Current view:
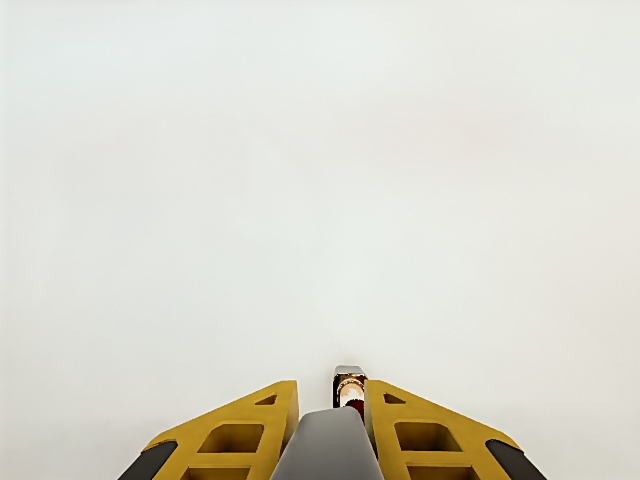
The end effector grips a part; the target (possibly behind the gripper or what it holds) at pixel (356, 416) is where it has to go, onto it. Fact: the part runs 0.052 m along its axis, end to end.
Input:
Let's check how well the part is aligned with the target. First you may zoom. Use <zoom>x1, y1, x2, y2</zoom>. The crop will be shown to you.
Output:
<zoom>290, 360, 410, 480</zoom>
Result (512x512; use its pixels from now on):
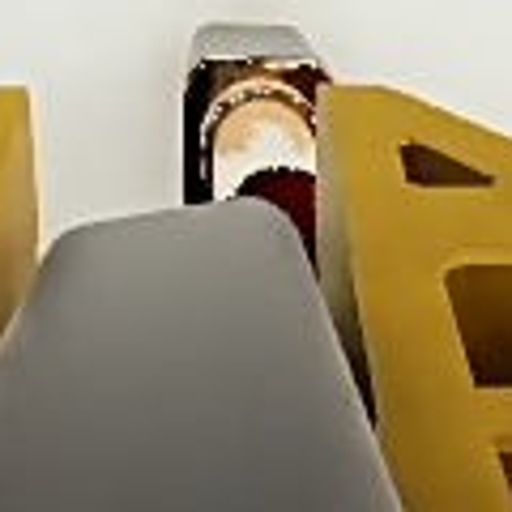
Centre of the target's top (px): (284, 240)
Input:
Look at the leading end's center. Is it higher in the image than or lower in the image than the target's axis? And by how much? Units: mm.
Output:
2.3 mm lower
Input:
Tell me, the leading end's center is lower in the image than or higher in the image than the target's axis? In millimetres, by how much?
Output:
2.3 mm lower
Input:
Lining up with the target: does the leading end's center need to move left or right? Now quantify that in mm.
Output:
6.3 mm right
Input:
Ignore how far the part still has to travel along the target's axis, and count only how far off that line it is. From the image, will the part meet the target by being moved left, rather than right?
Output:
No
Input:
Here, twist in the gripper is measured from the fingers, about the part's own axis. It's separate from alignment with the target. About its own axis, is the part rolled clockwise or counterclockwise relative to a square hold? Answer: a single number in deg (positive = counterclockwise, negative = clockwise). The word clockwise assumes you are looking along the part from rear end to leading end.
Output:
+9
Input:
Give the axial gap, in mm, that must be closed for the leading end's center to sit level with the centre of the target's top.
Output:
Hard to tell when looking along the axis: probably 12 to 24 mm. A side view would settle it.
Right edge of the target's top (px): (354, 241)
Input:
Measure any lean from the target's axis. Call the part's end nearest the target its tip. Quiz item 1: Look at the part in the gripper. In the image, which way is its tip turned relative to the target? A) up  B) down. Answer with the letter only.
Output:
B
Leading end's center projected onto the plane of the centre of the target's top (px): (188, 279)
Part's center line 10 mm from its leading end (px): (182, 423)
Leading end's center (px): (183, 363)
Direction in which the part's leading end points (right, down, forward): [0.05, 0.33, 0.94]
